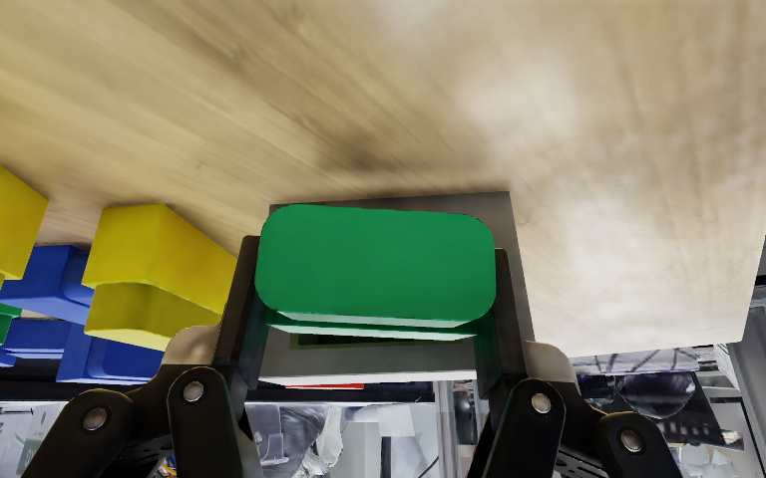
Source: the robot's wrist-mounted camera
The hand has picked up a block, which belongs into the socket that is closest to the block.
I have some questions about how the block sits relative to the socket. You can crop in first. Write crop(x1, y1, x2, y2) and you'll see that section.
crop(270, 180, 530, 440)
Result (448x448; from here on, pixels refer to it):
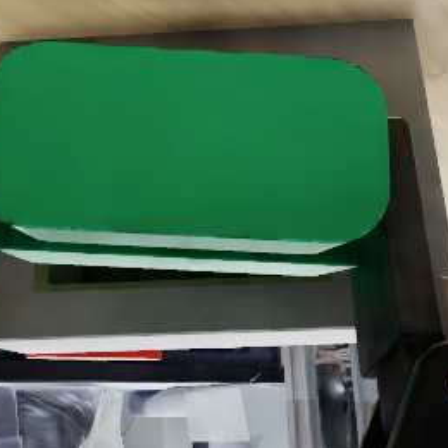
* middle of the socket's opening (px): (180, 213)
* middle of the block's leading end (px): (177, 198)
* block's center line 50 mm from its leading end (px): (183, 150)
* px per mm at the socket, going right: 4.1
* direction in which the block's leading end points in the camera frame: [-0.04, 0.29, 0.96]
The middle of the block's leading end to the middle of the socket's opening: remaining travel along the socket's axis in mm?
Unclear when looking along the axis: about 8 to 26 mm. A side view would settle it.
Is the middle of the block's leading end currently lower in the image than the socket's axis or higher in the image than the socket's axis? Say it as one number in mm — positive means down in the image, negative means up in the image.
0
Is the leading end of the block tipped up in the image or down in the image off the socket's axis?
up
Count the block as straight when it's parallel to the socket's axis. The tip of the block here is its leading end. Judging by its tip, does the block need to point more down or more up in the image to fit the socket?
down
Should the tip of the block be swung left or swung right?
It should be swung right.
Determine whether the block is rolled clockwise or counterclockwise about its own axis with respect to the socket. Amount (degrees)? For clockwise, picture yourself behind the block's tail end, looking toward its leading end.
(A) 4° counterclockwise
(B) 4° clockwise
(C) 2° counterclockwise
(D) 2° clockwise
B
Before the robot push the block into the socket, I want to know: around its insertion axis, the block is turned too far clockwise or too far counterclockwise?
Too far clockwise
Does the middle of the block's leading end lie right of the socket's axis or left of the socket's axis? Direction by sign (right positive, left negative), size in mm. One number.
1
